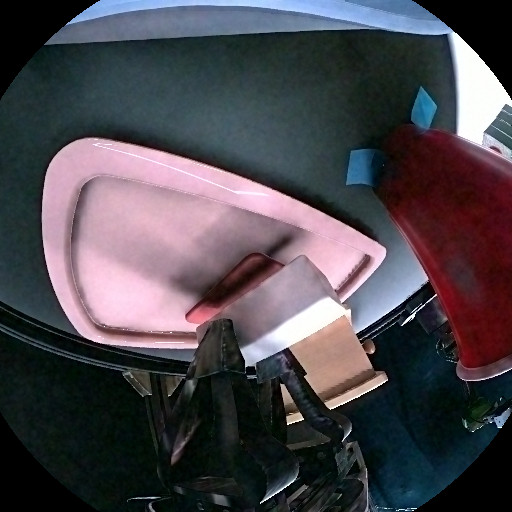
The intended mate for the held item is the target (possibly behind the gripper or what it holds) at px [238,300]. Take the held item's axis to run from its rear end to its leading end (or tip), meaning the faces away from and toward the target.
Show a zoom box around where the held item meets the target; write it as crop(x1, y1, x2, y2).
crop(130, 100, 410, 380)
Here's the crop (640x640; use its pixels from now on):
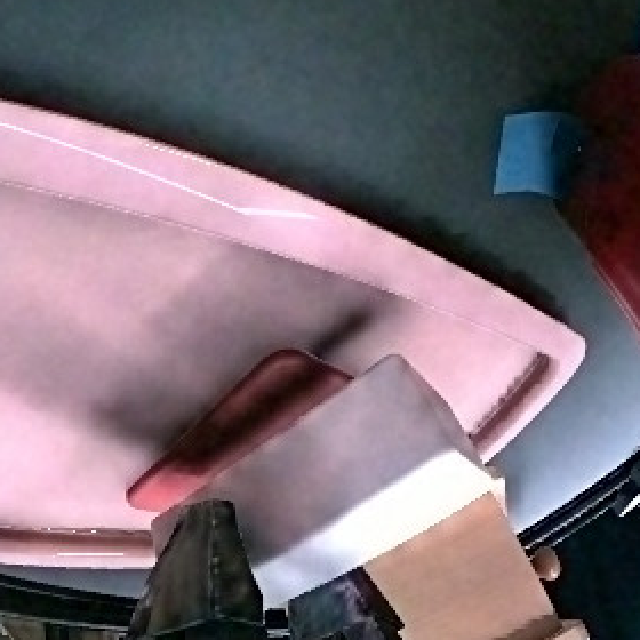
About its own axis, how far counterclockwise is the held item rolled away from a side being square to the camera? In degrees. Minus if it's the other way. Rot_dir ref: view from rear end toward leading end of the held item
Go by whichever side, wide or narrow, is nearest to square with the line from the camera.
28
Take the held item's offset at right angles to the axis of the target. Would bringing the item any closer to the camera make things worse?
Yes
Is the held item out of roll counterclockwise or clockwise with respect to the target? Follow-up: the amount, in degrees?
7° clockwise
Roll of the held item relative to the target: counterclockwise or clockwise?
Clockwise
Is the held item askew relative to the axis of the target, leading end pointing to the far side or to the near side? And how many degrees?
1° to the far side
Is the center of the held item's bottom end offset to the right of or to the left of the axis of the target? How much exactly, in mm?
11.1 mm right
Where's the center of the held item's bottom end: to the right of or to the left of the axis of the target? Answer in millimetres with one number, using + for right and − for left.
11.1
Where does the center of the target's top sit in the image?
(246, 459)
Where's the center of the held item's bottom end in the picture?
(293, 462)
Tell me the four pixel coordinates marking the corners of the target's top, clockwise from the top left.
(118, 508), (287, 349), (387, 399), (223, 523)
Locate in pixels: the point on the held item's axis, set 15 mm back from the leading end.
(313, 518)
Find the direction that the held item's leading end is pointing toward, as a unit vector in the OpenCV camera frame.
[-0.28, -0.70, 0.66]
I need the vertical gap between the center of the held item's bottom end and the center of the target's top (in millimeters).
17.1
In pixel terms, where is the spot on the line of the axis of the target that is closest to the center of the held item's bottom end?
(262, 510)
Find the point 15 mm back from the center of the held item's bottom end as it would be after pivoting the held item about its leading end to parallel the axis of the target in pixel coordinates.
(314, 519)
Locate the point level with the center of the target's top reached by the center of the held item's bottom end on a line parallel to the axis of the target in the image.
(273, 406)
